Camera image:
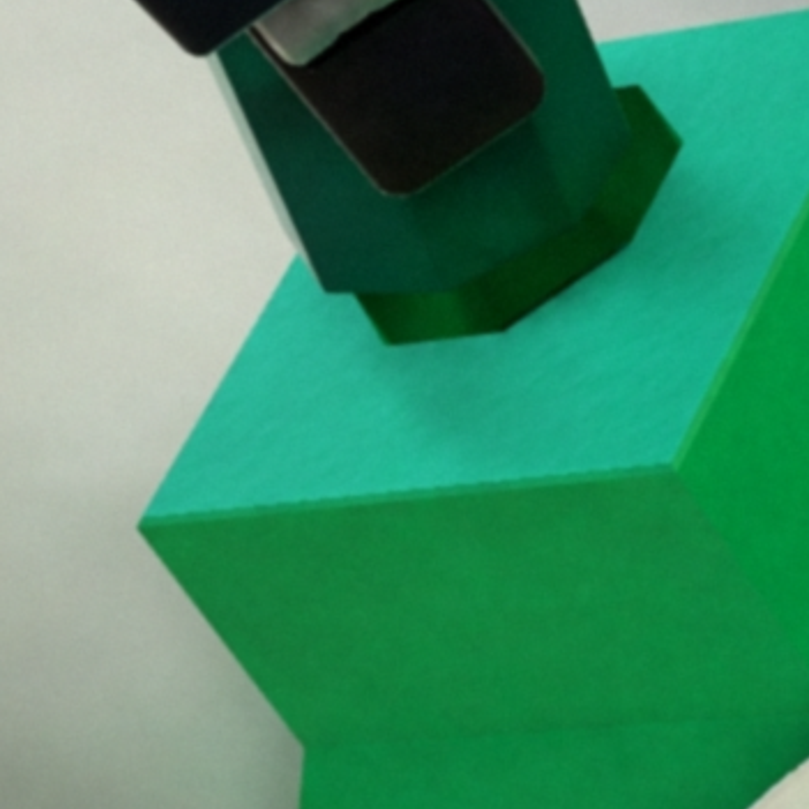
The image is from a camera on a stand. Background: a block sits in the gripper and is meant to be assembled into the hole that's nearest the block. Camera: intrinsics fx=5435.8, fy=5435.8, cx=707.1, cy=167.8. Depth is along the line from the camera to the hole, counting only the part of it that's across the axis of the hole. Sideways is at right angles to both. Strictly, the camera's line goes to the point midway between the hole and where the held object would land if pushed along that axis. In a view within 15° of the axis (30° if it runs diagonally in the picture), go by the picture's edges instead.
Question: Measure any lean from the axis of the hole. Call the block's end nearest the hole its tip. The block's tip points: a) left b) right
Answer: a
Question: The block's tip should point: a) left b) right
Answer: b
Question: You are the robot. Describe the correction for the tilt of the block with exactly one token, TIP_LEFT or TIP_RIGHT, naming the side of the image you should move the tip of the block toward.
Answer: TIP_RIGHT
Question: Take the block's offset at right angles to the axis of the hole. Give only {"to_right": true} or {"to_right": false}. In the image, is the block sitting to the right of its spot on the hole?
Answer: {"to_right": false}
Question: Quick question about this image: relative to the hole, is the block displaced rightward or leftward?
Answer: It's displaced leftward.
